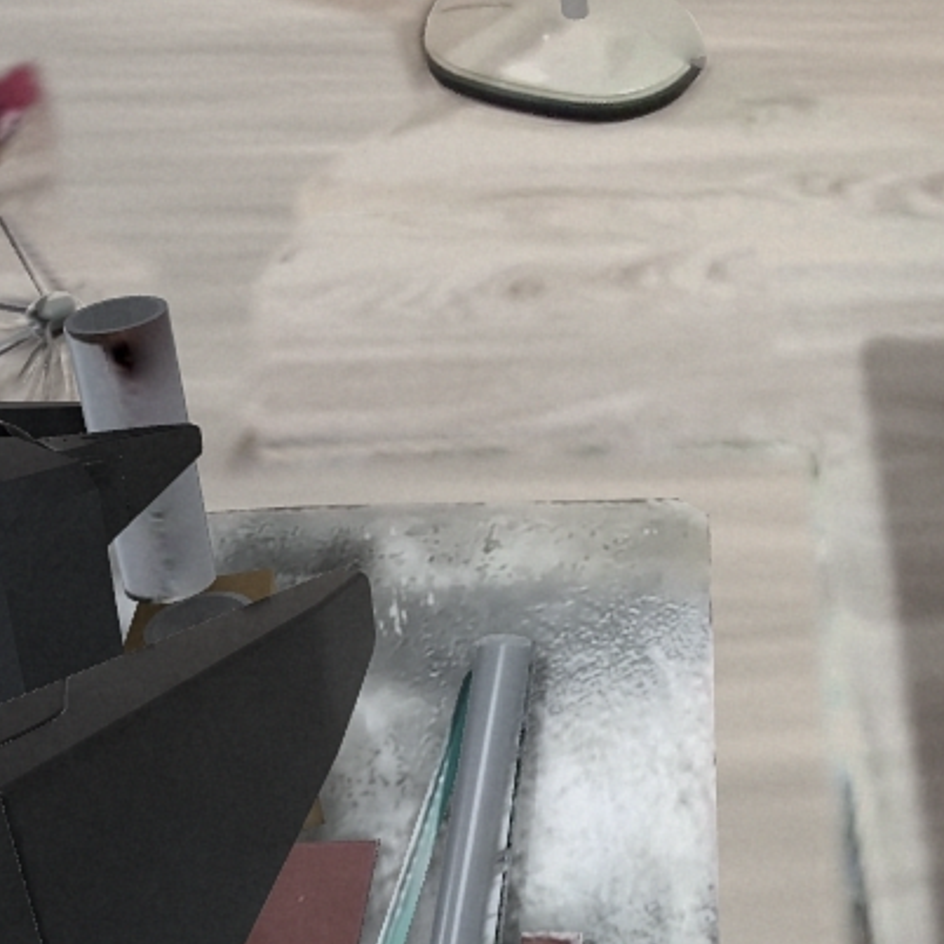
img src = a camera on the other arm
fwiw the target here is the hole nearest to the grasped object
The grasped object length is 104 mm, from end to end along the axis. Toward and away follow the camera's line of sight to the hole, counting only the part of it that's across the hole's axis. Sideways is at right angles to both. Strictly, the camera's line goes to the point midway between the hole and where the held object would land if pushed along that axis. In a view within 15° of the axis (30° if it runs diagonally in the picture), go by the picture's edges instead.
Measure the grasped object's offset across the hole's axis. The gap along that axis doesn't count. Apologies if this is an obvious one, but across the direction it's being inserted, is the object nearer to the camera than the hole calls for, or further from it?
further
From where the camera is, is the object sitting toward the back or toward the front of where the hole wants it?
back
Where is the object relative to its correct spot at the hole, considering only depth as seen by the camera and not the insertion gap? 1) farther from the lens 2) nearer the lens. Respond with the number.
1
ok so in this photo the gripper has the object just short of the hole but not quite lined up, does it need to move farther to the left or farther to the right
farther to the right
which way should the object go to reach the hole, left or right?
right
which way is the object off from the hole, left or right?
left
